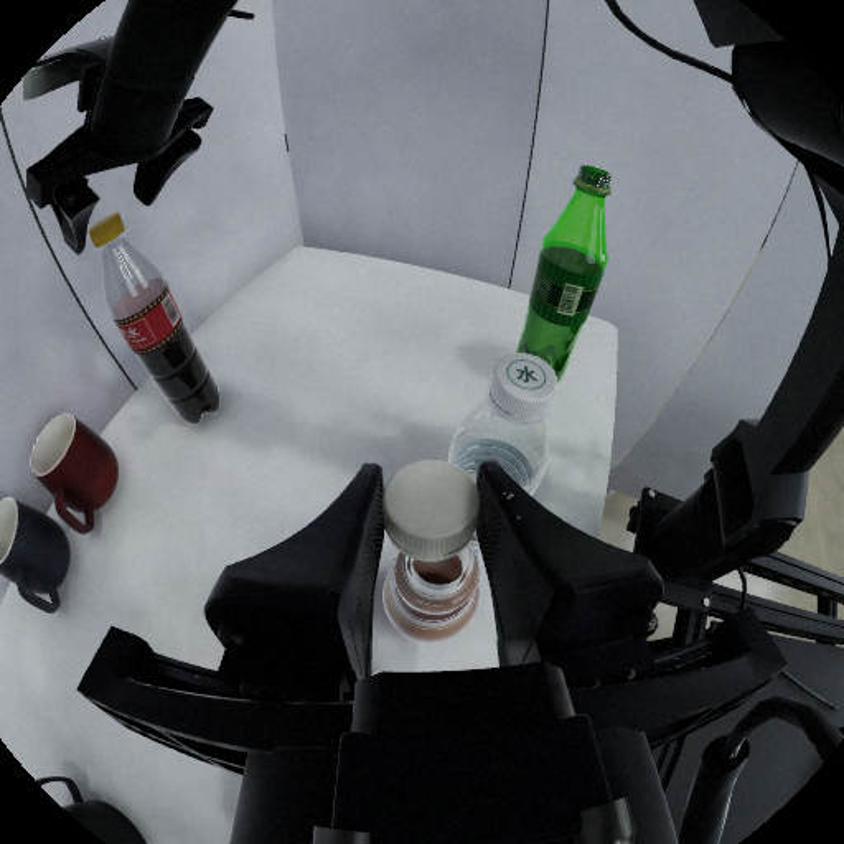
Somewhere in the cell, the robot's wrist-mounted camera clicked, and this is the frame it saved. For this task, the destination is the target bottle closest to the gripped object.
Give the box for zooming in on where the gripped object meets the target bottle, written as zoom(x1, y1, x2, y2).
zoom(330, 430, 530, 630)
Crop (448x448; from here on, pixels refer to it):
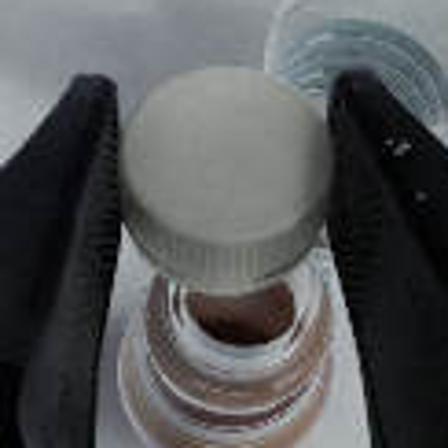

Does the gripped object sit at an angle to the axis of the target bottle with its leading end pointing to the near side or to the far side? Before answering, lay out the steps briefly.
If it were straight, the gripped object would be seen about 21° from end-on
It's seen about 31° from end-on
Its top leans 31 - 21 = 10° to the far side, so its leading end points to the near side
=> Near side

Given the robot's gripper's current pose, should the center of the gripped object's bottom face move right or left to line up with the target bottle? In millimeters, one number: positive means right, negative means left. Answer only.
5.3

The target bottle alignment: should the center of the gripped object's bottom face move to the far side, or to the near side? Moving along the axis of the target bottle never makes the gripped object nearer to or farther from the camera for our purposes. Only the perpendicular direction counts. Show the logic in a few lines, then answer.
Leading end at (224, 203), target bottle at (245, 284)
Gap along the axis ≈ 10.8 mm
Pushed straight on, it lands at (221, 225)
Its miss has a component of 54.6 px to the far side
Scale that way ≈ 5.7 px/mm
Offset = 54.6 / 5.7 = 9.6 mm
=> Near side

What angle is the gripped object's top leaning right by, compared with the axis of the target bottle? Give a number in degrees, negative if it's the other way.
-2

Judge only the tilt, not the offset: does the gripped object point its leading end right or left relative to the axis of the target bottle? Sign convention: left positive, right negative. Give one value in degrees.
-2
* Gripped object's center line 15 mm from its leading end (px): (226, 149)
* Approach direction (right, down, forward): [-0.01, 0.59, 0.81]
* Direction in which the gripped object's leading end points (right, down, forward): [0.00, 0.72, 0.69]
